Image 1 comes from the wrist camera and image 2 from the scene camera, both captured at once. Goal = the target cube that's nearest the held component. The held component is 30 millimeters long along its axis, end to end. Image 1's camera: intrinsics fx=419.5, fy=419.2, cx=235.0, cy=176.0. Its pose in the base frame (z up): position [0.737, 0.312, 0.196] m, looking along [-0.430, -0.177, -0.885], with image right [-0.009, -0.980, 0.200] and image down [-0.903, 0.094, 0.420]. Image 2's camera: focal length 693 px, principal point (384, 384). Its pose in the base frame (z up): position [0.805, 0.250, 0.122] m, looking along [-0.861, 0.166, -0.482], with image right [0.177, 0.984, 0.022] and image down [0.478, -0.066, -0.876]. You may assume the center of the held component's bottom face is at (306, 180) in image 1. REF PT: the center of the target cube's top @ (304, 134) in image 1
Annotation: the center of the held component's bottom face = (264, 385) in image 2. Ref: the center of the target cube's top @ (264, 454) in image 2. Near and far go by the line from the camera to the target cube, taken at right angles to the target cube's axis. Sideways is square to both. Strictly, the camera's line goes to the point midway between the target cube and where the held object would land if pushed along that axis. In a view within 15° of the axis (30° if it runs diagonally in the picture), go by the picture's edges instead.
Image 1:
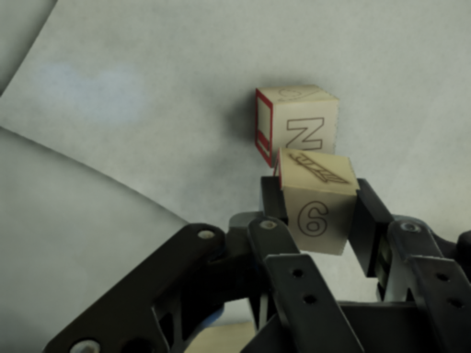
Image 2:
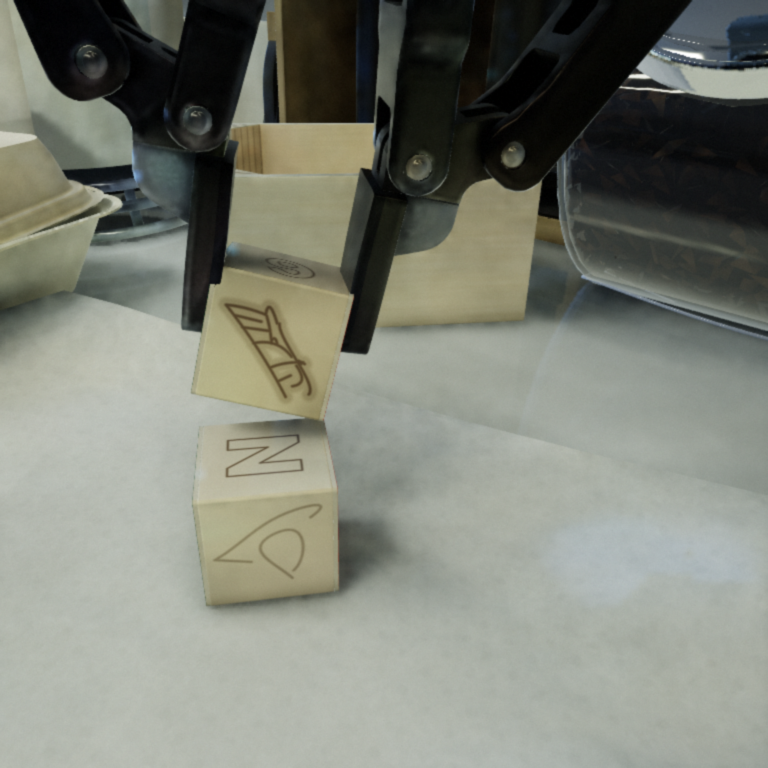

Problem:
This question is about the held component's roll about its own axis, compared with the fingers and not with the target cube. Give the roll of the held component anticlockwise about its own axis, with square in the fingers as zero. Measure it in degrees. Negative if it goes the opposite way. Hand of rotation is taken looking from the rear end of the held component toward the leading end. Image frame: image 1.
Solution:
-6.1
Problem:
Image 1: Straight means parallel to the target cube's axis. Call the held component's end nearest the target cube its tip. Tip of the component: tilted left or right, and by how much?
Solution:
Right by 15.3°
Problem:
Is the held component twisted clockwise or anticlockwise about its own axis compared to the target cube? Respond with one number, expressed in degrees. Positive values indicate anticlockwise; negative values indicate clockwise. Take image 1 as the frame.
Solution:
-7.6
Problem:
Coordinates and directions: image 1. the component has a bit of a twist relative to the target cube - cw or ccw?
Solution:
cw
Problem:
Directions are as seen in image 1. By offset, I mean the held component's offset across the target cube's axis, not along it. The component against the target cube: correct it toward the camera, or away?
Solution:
toward the camera
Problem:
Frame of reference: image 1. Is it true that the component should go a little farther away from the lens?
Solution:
No
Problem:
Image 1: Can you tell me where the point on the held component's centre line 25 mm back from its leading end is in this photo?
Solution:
(311, 215)
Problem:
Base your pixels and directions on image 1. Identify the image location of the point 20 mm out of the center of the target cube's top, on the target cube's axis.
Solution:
(322, 151)
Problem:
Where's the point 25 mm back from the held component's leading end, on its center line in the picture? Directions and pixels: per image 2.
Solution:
(285, 286)
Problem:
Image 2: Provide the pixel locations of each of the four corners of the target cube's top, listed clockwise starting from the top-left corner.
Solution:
(199, 424), (323, 415), (338, 489), (191, 502)
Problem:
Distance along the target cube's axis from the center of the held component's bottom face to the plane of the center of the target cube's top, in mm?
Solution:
8 mm
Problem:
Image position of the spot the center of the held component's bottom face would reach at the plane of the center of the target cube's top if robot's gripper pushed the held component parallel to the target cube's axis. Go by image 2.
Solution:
(265, 412)
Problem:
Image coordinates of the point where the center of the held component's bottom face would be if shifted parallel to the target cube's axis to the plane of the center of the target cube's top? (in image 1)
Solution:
(300, 173)
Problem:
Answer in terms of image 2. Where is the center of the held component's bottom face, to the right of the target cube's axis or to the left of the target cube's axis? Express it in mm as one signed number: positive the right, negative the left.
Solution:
1
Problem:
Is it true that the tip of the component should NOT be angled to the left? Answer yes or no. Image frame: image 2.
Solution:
yes
